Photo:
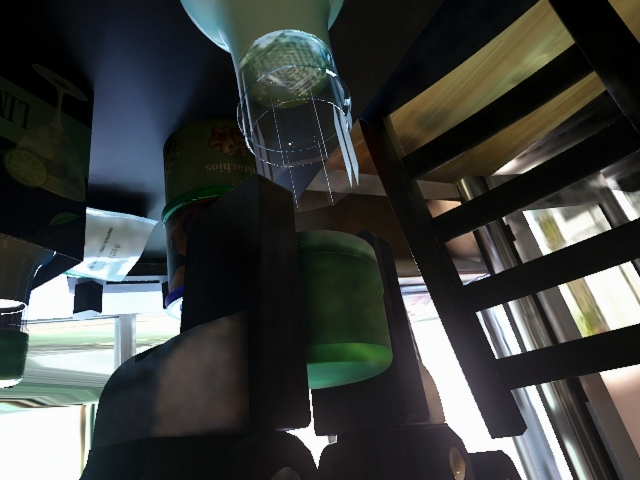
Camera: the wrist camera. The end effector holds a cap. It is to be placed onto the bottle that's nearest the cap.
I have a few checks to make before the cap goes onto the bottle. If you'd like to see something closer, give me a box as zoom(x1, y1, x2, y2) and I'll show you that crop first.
zoom(140, 70, 520, 450)
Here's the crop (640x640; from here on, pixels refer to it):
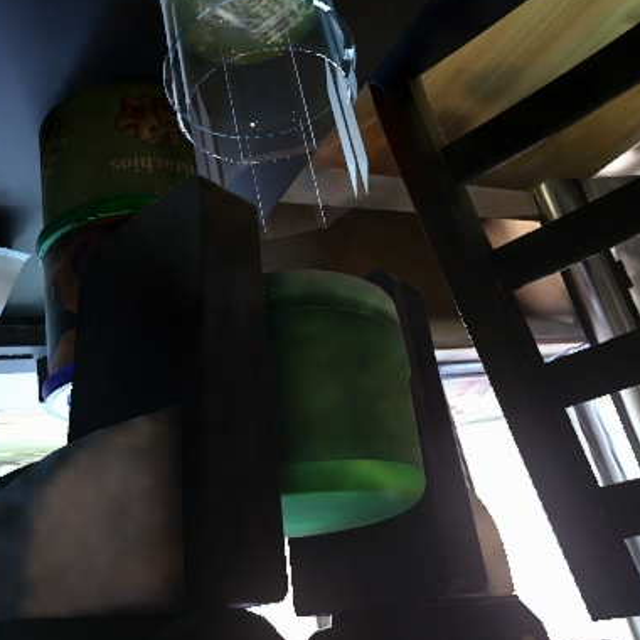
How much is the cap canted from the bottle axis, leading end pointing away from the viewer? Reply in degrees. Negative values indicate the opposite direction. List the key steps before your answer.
Leading end at (283, 328)
20 mm back along its center line: (303, 511)
If it were straight, that would be at (319, 511)
The difference has a component of 2.1 px toward the viewer
At about 0.92 px/mm, that's 2.1 / 0.92 = 2.3 mm
Its back end leans asin(2.3 / 20) = 7° that way, so its leading end points away from the viewer
Final answer: 7
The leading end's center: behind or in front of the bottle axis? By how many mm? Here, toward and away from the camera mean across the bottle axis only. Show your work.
Leading end at (283, 328), bottle at (288, 197)
Gap along the axis ≈ 15.5 mm
Pushed straight on, it lands at (259, 210)
Its miss has a component of 7.2 px away from the viewer
Scale that way ≈ 4.27 px/mm
Offset = 7.2 / 4.27 = 1.7 mm
Final answer: 1.7 mm behind
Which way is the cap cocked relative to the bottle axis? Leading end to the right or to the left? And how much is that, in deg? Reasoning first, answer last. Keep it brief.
Leading end at (283, 328)
20 mm back along its center line: (303, 511)
If it were straight, that would be at (319, 511)
The difference has a component of 15.1 px to the left
At about 10.1 px/mm, that's 15.1 / 10.1 = 1.5 mm
Its back end leans asin(1.5 / 20) = 4° that way, so its leading end points to the right
Final answer: 4° right
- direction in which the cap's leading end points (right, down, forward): [-0.11, -0.86, 0.49]
